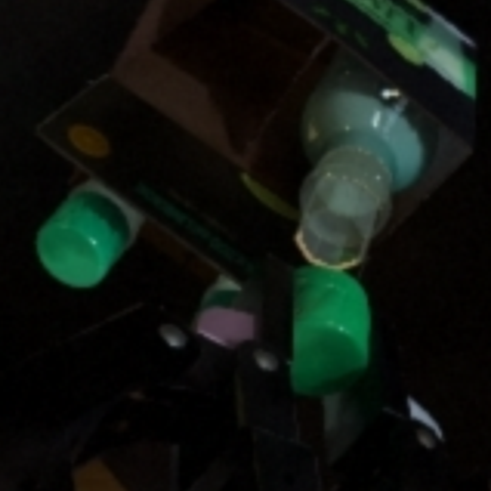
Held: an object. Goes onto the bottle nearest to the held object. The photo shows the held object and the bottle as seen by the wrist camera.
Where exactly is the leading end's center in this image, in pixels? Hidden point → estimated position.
(317, 304)
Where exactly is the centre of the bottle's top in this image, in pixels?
(332, 239)
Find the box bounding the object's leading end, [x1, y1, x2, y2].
[268, 265, 367, 340]
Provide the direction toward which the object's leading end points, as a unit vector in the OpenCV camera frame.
[0.07, -0.57, 0.82]
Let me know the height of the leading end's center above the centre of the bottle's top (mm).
21.3 mm
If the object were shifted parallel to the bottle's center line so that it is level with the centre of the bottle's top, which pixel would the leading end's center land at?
(334, 256)
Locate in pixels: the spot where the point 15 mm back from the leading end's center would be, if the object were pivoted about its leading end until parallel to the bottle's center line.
(304, 344)
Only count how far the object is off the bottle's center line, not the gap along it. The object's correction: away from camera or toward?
Toward the camera.
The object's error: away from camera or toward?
Away from the camera.
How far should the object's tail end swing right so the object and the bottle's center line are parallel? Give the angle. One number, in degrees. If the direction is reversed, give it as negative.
-9
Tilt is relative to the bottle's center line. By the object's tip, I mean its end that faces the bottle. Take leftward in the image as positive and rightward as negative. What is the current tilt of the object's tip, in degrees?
9°
